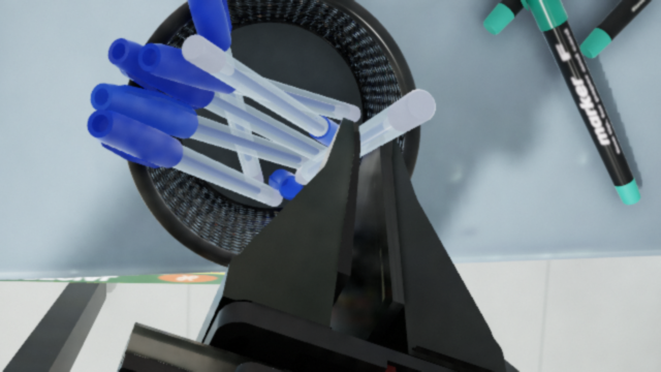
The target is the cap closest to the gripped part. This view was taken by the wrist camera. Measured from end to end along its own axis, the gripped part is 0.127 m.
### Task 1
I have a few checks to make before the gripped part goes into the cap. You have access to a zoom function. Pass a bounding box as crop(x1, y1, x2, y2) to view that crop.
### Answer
crop(230, 130, 340, 240)
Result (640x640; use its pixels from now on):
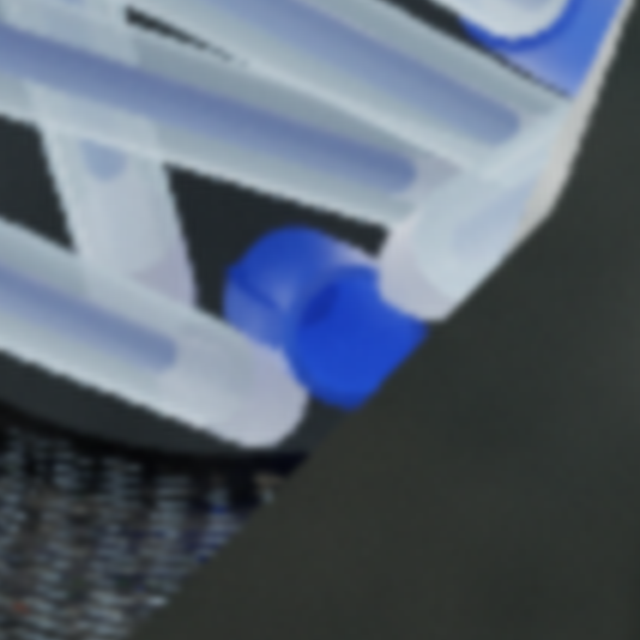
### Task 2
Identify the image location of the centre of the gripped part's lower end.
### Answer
[382, 296]
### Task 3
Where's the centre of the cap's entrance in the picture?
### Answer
[354, 336]
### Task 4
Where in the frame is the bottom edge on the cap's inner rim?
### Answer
[354, 394]
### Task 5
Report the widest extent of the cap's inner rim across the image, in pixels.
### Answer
117
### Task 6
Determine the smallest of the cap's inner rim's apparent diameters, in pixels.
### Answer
114
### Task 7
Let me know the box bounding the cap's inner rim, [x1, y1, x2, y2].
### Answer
[297, 278, 412, 393]
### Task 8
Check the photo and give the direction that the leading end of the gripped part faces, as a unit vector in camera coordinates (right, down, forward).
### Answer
[-0.26, 0.13, 0.96]
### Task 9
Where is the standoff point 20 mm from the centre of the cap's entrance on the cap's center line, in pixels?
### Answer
[393, 369]
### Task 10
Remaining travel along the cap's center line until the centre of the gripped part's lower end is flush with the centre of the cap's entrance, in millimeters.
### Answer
Unclear when looking along the axis: probably 0 to 11 mm. A side view would help.
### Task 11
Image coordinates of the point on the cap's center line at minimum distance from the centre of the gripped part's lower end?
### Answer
[356, 337]
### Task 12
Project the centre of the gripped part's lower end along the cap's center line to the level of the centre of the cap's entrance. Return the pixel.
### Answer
[380, 294]
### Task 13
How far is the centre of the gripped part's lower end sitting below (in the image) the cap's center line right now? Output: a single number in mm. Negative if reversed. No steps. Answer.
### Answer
-3
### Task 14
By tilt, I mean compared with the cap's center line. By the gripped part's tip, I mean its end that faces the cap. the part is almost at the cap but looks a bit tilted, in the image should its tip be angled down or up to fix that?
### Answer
its tip should be angled up.
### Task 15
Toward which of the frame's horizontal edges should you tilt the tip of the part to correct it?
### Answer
Toward the top edge
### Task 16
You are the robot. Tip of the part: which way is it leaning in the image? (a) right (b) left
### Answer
b
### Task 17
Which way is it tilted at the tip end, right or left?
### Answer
left
